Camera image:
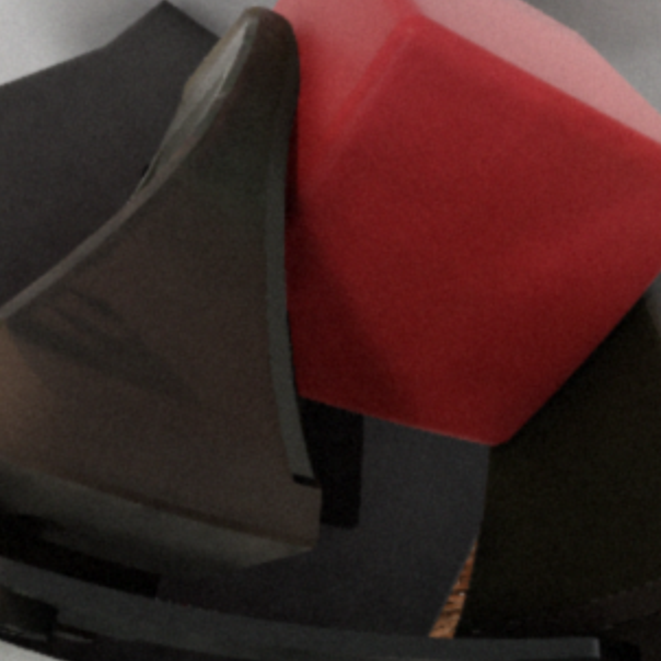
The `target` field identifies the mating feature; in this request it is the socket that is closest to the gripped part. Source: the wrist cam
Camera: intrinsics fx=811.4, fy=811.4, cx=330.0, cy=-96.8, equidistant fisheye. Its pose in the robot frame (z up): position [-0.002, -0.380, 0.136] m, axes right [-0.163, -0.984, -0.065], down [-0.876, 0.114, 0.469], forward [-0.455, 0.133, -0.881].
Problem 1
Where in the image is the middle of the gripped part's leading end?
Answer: [329, 296]

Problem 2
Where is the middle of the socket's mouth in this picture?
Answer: [246, 347]

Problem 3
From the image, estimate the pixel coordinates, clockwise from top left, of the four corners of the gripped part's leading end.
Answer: [186, 146], [425, 250], [500, 453], [174, 360]

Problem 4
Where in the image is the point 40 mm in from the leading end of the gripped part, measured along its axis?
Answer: [486, 88]

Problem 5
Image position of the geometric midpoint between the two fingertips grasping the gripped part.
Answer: [411, 135]

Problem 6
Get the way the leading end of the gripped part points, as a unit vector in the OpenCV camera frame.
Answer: [-0.53, 0.84, 0.15]

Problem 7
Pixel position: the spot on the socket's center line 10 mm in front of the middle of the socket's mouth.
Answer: [283, 326]

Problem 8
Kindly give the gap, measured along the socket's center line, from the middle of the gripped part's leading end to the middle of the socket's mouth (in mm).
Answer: 19.3 mm

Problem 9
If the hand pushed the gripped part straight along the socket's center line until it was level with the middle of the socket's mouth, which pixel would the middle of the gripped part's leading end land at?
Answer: [253, 339]

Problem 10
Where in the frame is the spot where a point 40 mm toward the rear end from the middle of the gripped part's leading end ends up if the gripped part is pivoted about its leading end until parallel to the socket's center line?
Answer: [536, 162]

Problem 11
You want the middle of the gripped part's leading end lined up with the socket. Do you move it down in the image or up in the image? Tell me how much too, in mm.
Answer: Down, 0.6 mm

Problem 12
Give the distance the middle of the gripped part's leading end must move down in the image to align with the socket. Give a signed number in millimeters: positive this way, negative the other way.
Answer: 0.6

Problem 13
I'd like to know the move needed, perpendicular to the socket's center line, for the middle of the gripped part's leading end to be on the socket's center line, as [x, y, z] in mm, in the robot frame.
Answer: [0.8, 0.7, 2.1]

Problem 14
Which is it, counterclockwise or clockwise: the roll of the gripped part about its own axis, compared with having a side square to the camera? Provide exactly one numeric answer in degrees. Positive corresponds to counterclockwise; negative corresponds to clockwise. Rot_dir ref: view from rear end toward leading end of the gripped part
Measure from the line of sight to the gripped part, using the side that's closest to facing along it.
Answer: 30.2

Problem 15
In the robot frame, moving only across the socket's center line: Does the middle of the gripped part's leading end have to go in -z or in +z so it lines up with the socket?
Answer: +z

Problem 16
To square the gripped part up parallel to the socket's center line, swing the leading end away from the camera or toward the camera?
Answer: Away

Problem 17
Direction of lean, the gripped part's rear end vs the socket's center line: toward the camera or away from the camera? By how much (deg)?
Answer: Away, 8.0°

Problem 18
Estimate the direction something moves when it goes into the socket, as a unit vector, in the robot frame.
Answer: [-0.65, 0.76, 0.00]

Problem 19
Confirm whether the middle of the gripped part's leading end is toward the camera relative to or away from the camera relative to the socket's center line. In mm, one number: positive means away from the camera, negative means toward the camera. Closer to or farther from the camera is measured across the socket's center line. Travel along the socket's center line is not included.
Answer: 2.3

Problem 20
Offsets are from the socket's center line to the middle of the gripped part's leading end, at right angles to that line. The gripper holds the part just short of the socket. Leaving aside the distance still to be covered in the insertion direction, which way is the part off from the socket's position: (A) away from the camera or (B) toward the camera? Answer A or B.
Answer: A
